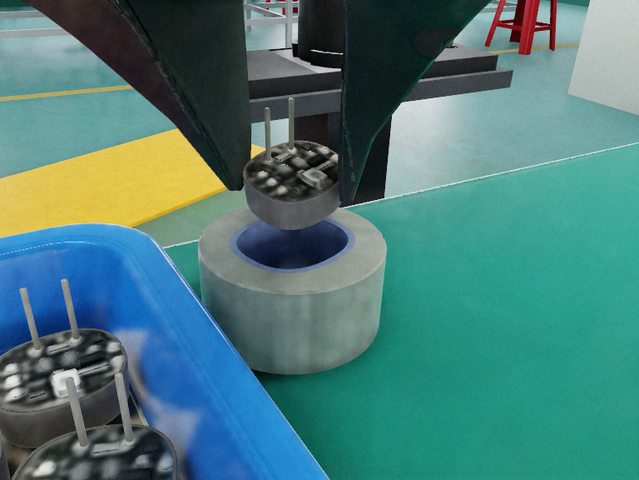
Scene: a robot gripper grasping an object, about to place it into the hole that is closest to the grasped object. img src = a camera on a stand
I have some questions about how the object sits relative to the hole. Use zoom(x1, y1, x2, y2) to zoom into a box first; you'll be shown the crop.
zoom(160, 50, 410, 300)
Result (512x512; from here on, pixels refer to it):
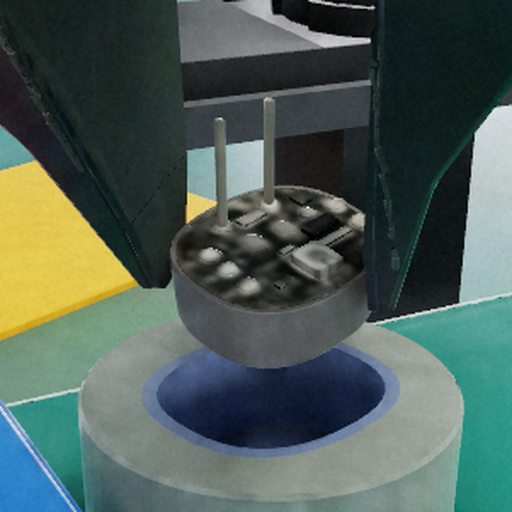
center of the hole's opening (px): (272, 388)
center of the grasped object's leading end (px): (277, 306)
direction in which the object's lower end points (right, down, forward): [-0.03, 0.73, 0.68]
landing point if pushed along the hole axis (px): (276, 346)

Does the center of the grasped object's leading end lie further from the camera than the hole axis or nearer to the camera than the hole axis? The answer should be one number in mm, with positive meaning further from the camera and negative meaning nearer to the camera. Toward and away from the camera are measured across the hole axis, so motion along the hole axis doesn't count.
11.9

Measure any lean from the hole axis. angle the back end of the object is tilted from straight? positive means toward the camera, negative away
+14.1°

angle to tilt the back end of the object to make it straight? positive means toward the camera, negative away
-14.1°
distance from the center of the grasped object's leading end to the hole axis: 12.0 mm
